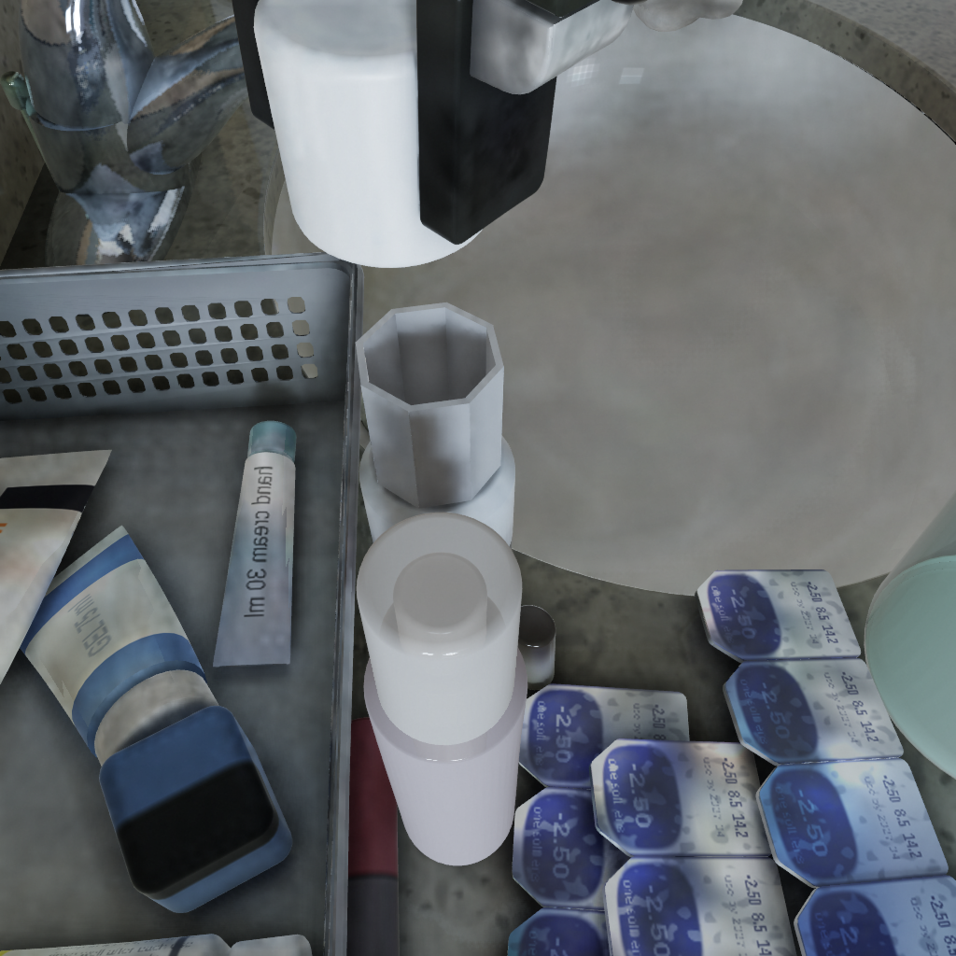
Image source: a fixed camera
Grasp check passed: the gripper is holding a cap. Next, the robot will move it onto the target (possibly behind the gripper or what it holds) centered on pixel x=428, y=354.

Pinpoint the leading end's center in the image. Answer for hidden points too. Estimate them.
x=394, y=205

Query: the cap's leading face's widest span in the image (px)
198 px

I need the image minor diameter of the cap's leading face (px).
127 px

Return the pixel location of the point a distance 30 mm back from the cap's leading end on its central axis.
x=377, y=30

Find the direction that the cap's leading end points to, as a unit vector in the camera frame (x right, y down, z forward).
[0.00, 0.56, 0.83]

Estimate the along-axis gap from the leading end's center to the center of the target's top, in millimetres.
26.1 mm

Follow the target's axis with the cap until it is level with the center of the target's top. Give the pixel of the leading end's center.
x=405, y=316

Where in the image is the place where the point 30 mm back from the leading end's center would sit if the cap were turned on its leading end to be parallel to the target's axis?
x=377, y=28

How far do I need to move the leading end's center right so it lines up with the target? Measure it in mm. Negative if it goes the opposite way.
+3.9

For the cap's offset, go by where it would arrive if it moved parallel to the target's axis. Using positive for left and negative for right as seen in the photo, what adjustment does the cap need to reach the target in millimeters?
-3.9 mm

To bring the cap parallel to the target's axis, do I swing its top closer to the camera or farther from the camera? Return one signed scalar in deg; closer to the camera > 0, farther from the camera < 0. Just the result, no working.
-1

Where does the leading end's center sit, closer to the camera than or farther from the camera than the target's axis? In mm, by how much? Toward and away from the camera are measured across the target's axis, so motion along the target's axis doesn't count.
Farther, 10.5 mm

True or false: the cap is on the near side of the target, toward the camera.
False

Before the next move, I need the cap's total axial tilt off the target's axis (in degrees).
1 degree
